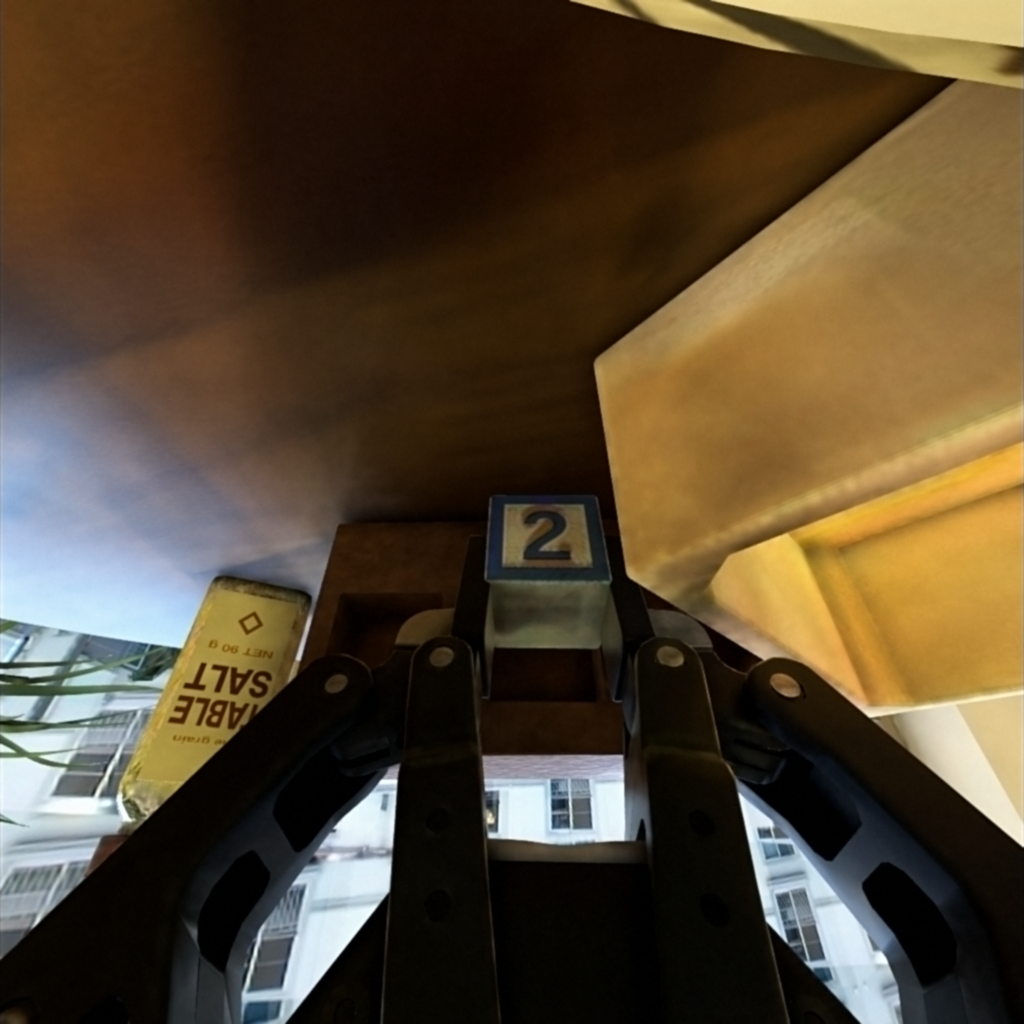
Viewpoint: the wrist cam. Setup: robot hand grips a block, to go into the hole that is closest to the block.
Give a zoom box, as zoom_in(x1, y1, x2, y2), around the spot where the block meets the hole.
zoom_in(430, 480, 710, 760)
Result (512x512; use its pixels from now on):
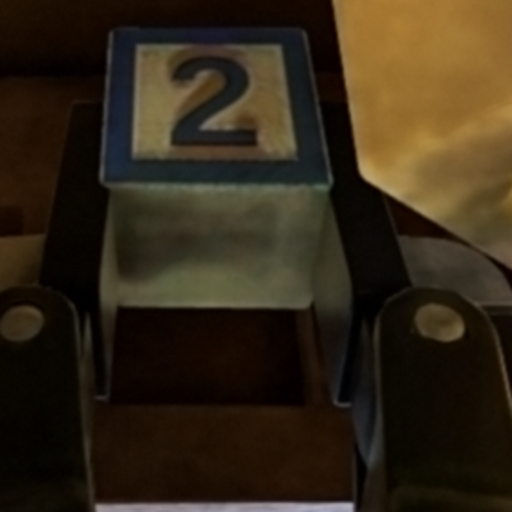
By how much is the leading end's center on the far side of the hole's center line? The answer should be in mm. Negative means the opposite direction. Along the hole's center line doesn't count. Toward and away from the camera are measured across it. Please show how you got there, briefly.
Leading end at (208, 225), hole at (206, 296)
Gap along the axis ≈ 9.6 mm
Pushed straight in, it lands at (206, 250)
Its miss has a component of 45.3 px to the far side
Scale that way ≈ 5.58 px/mm
Offset = 45.3 / 5.58 = 8.1 mm
=> 8.1
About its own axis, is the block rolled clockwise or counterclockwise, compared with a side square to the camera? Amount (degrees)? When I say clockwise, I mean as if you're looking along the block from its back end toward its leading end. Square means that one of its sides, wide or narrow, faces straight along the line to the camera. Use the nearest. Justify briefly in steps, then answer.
Across its leading end, its midline runs from (116, 225) to (299, 225)
Square to the camera, that would run from (117, 220) to (300, 231)
So it's rolled about 4° counterclockwise
=> 4° counterclockwise
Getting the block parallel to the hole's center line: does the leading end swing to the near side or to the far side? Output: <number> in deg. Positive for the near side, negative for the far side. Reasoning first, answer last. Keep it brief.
Leading end at (208, 225)
20 mm back along its center line: (211, 145)
If it were straight, that would be at (212, 162)
The difference has a component of 18.4 px to the far side
At about 5.9 px/mm, that's 18.4 / 5.9 = 3.1 mm
Its back end leans asin(3.1 / 20) = 9° that way, so its leading end points to the near side
=> -9
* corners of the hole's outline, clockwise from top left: (107, 203), (298, 200), (322, 405), (100, 406)
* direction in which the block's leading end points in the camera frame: [0.02, 0.73, 0.69]
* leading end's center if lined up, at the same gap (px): (208, 272)
